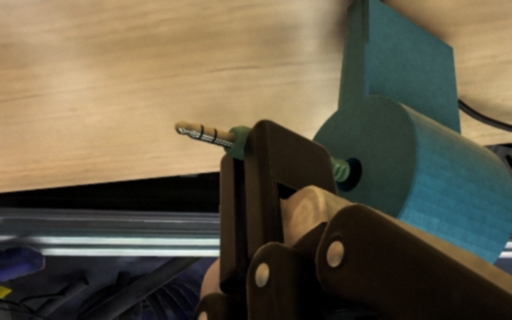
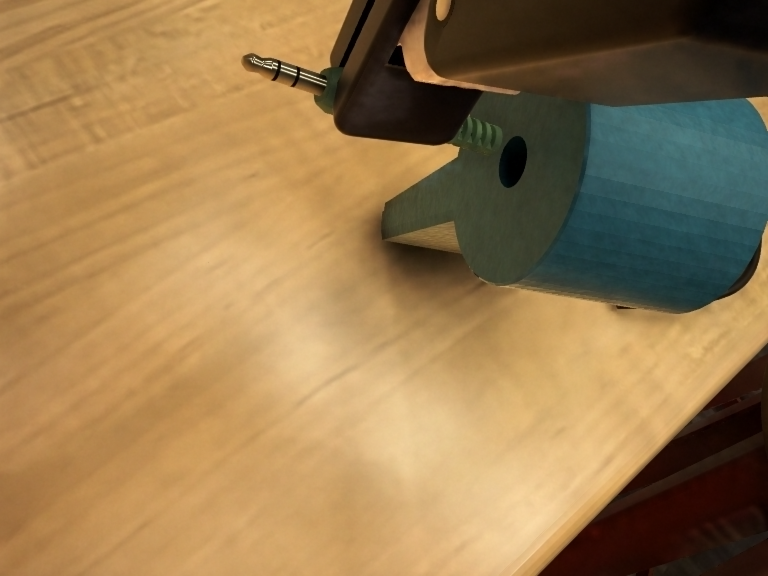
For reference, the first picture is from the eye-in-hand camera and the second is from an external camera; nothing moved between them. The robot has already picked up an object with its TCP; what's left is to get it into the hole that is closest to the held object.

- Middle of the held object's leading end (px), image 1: (342, 171)
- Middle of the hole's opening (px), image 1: (348, 174)
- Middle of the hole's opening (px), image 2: (512, 161)
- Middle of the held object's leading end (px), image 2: (493, 141)
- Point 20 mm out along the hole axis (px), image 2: (418, 141)
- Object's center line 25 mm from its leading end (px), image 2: (379, 104)
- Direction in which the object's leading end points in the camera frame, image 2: [0.85, 0.19, 0.50]
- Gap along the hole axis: 5 mm
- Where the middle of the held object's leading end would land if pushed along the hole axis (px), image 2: (516, 146)
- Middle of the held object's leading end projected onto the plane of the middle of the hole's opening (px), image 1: (355, 176)
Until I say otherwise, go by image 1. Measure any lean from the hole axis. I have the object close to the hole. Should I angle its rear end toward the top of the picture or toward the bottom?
Top
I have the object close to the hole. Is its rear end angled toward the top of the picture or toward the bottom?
Bottom
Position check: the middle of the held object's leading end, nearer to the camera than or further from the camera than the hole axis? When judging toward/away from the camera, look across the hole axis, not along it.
Nearer
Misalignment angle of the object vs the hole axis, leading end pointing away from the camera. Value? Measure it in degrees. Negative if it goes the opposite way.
4.9
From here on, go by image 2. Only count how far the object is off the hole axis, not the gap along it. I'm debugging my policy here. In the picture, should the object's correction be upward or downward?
Downward
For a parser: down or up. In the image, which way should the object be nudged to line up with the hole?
down
